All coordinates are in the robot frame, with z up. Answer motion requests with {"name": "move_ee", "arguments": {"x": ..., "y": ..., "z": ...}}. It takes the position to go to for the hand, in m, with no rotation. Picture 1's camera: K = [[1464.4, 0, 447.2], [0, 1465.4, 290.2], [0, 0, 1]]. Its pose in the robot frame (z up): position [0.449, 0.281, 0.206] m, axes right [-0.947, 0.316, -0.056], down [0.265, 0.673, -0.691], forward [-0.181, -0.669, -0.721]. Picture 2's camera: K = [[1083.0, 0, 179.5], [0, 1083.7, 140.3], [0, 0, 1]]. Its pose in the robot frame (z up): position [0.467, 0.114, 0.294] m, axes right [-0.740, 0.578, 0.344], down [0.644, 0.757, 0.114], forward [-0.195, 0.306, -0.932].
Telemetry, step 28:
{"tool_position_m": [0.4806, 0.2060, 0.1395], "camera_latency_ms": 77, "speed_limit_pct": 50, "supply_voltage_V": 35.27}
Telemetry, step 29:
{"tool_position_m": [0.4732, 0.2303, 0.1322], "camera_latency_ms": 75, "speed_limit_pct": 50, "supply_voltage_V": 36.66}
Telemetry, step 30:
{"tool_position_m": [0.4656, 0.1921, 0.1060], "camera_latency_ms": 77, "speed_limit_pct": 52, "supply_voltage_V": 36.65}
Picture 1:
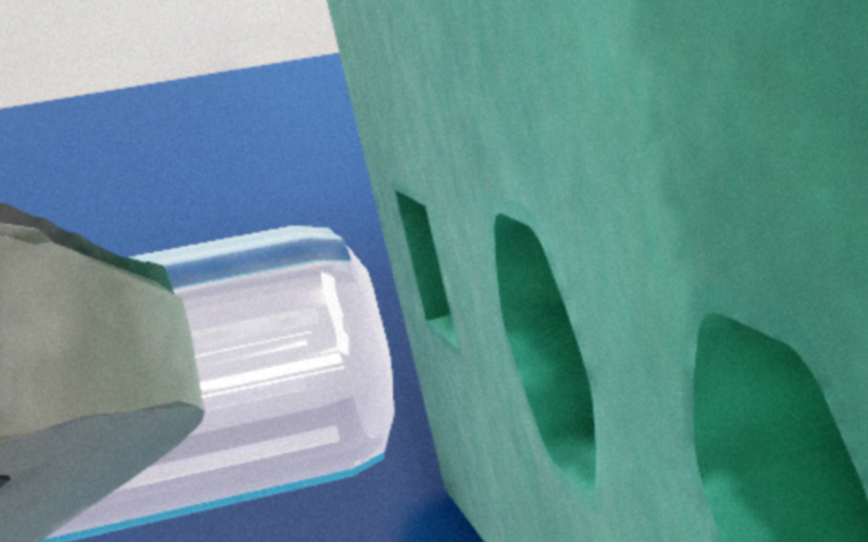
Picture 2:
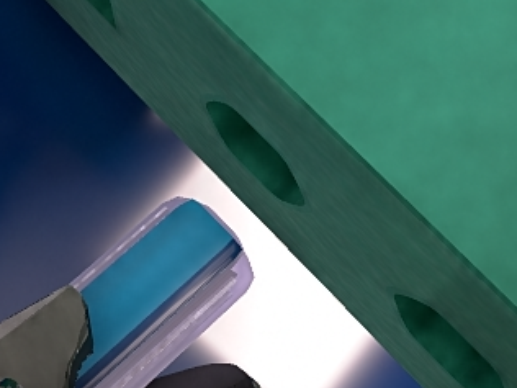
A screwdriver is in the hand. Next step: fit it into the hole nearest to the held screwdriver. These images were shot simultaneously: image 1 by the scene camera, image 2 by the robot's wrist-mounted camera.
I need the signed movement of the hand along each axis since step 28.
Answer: [-0.0150, -0.0139, -0.0335]
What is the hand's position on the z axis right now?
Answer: 0.1060 m
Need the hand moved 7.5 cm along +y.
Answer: {"name": "move_ee", "arguments": {"x": 0.4656, "y": 0.2671, "z": 0.1060}}
